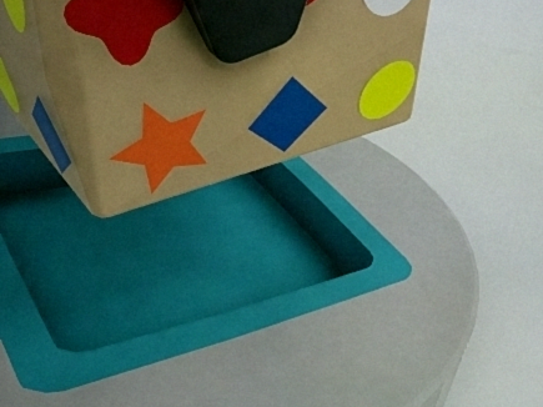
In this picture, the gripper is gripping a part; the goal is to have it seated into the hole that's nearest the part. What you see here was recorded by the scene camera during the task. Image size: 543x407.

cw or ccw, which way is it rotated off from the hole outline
ccw
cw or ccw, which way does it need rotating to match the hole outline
cw
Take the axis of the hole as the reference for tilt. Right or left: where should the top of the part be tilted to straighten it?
right
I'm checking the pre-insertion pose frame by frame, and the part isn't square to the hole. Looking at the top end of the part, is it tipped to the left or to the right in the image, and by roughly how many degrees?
To the left, about 6.5°
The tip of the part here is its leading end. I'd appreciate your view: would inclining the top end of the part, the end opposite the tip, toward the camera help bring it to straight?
No
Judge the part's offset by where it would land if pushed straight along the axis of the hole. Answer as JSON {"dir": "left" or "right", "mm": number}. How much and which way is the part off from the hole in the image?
{"dir": "right", "mm": 0.9}
